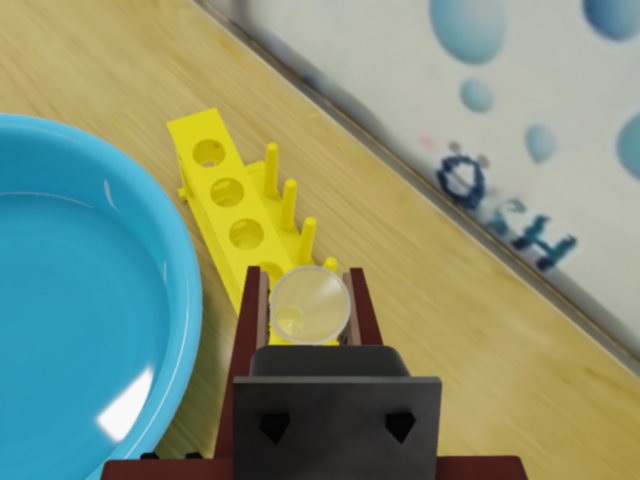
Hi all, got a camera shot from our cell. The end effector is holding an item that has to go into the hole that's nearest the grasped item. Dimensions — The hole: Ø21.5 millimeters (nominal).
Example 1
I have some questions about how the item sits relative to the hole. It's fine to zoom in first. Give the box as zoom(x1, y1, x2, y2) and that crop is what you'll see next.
zoom(240, 240, 360, 360)
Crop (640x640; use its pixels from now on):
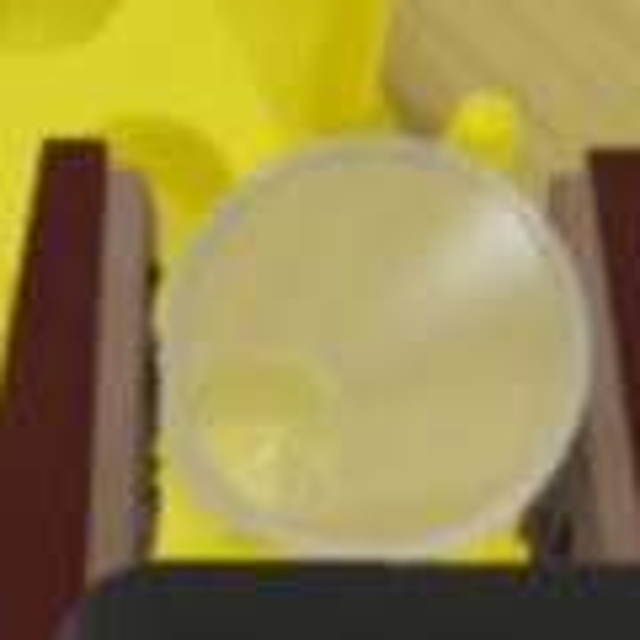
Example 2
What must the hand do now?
Tilt the item's top 15 deg away from the viewer, pivoting on its bottom. Then slide it straight in.
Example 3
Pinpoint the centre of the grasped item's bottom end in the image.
[259, 440]
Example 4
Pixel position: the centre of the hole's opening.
[259, 453]
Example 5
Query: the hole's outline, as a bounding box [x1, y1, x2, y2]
[160, 358, 358, 550]
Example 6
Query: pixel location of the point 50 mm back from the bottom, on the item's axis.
[273, 429]
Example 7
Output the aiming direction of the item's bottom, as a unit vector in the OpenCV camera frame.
[-0.08, 0.16, 0.98]
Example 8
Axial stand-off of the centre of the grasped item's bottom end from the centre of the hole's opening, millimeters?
5.3 mm
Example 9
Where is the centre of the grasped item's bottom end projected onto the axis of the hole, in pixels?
[262, 439]
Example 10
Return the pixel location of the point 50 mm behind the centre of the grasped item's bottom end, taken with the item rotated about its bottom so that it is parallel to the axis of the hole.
[291, 291]
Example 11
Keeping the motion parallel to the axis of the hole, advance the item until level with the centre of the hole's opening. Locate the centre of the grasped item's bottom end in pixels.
[256, 453]
